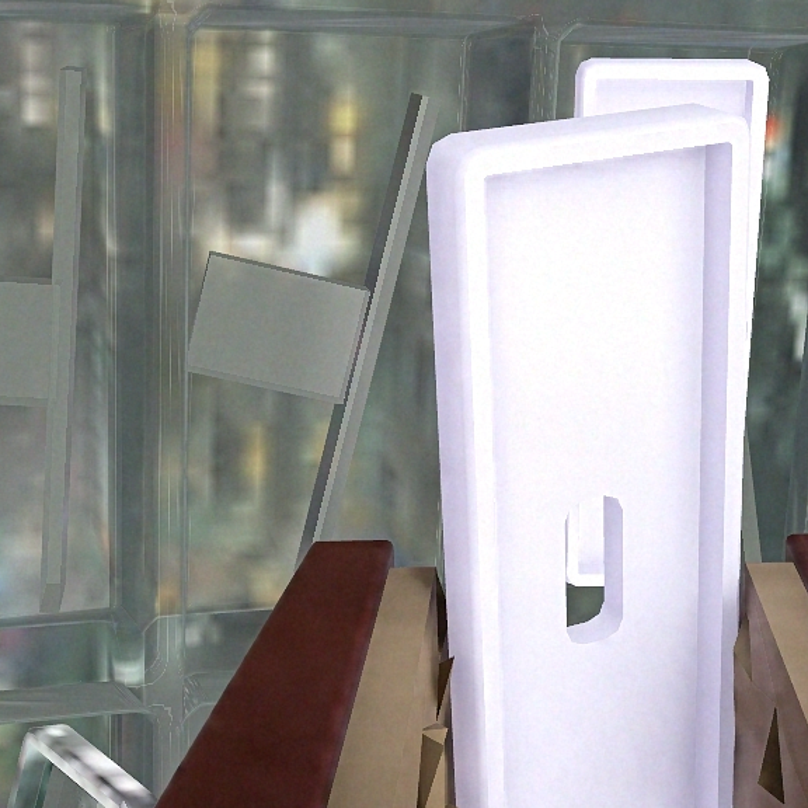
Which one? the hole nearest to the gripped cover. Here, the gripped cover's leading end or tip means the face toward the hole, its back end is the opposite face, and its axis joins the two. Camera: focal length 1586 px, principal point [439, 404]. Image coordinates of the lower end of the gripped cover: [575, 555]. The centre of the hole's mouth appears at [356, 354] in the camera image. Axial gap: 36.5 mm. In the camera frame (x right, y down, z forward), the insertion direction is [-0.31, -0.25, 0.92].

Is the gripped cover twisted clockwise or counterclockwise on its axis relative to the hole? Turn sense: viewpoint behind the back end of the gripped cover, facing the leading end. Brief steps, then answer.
Across its leading end, its midline runs from [441, 587] to [701, 525]
Matched to the hole, that would run from [441, 570] to [700, 541]
So it's rolled about 7° counterclockwise
=> Counterclockwise

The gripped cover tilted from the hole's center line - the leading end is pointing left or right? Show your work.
Leading end at [575, 555]
10 mm back along its center line: [707, 666]
If it were straight, that would be at [685, 651]
The difference has a component of 24.3 px right
At about 25.9 px/mm, that's 24.3 / 25.9 = 0.9 mm
Its back end leans asin(0.9 / 10) = 5° that way, so its leading end points left
=> Left

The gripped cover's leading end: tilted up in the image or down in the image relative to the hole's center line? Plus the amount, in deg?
Up, 4 degrees

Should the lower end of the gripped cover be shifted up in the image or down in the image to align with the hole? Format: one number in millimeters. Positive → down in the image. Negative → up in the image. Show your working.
Leading end at [575, 555], hole at [356, 354]
Gap along the axis ≈ 36.5 mm
Pushed straight in, it lands at [348, 356]
Its miss has a component of 1.5 px down in the image
Scale that way ≈ 15.67 px/mm
Offset = 1.5 / 15.67 = 0.1 mm
=> -0.1
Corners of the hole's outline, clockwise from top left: [188, 5], [536, 21], [498, 648], [183, 675]
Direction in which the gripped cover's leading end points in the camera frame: [-0.39, -0.31, 0.87]
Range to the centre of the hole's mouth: 9.9 cm
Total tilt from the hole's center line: 7 degrees
